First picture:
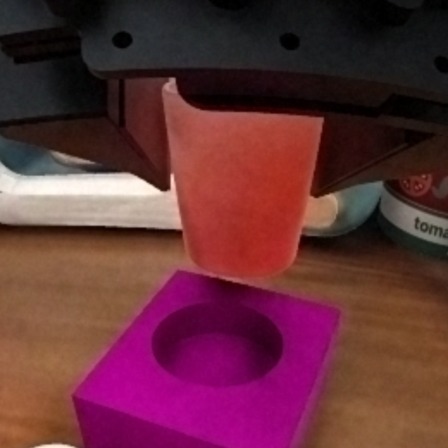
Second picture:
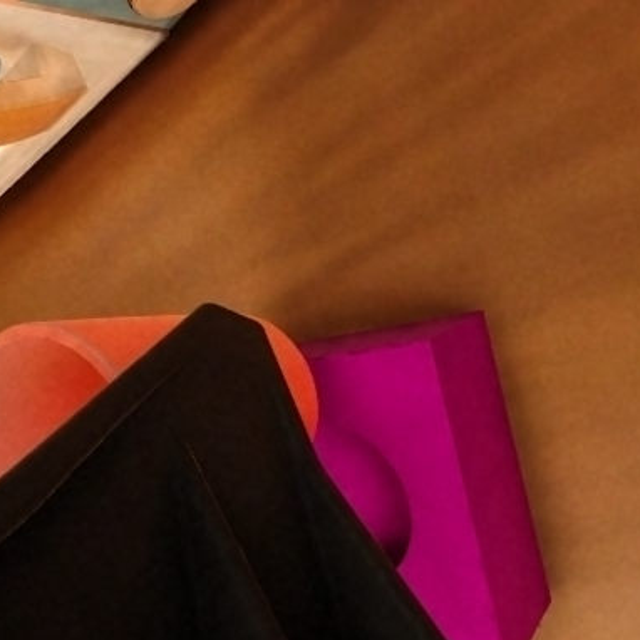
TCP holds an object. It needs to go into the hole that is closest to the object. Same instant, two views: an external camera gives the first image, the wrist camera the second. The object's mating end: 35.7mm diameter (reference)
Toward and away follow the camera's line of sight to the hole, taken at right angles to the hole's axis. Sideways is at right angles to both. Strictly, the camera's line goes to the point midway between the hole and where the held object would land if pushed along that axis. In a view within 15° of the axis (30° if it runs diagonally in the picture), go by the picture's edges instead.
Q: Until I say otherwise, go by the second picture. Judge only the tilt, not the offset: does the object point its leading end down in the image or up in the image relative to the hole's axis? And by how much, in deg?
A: Down, 2 deg
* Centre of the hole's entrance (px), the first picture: [217, 340]
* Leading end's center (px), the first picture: [240, 255]
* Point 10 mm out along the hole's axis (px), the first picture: [217, 311]
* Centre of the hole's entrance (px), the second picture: [324, 504]
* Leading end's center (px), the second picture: [248, 395]
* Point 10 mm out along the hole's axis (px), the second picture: [300, 522]
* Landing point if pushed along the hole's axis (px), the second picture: [280, 380]
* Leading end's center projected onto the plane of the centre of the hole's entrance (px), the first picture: [239, 288]
